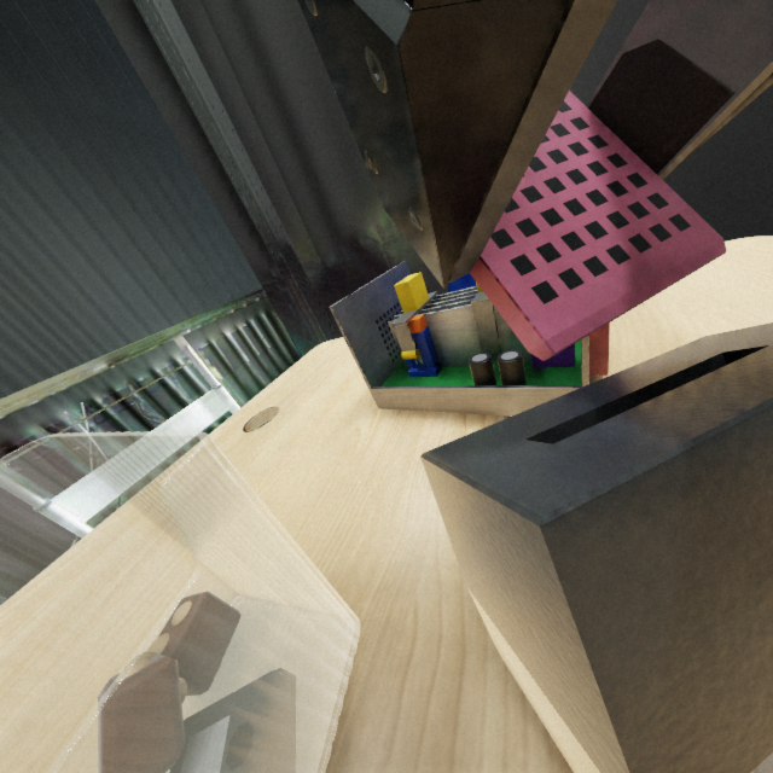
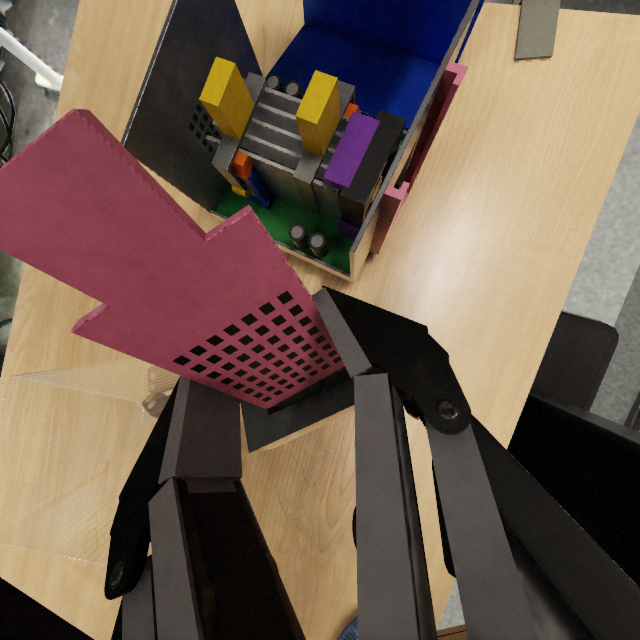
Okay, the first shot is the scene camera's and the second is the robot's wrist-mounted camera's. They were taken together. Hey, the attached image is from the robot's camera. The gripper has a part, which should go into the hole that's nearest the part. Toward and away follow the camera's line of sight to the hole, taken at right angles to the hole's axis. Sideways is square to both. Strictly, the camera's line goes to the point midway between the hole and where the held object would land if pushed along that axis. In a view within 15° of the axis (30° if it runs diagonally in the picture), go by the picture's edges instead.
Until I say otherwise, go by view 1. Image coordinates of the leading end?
(642, 302)
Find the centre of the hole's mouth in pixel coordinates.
(652, 390)
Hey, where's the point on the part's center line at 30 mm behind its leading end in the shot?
(552, 201)
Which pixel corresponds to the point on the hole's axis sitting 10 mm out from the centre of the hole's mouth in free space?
(635, 345)
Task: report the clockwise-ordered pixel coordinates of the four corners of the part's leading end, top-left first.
(540, 363), (706, 263), (730, 250), (556, 354)
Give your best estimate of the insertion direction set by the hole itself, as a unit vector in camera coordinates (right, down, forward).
[0.34, 0.94, -0.02]
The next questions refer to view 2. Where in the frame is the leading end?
(309, 382)
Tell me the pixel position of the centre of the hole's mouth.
(309, 390)
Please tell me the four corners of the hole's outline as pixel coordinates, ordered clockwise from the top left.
(265, 404), (348, 365), (353, 376), (268, 415)
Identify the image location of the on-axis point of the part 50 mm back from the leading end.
(251, 339)
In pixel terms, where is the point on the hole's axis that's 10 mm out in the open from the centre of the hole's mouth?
(305, 387)
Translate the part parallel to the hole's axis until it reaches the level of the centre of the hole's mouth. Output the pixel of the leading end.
(316, 388)
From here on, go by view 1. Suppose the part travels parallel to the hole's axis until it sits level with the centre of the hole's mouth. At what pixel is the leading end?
(673, 382)
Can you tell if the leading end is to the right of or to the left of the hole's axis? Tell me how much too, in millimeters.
right, 3 mm
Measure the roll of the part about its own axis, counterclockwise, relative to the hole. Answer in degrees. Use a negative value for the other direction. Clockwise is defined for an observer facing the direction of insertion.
1
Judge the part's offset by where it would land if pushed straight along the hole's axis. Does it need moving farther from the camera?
No.
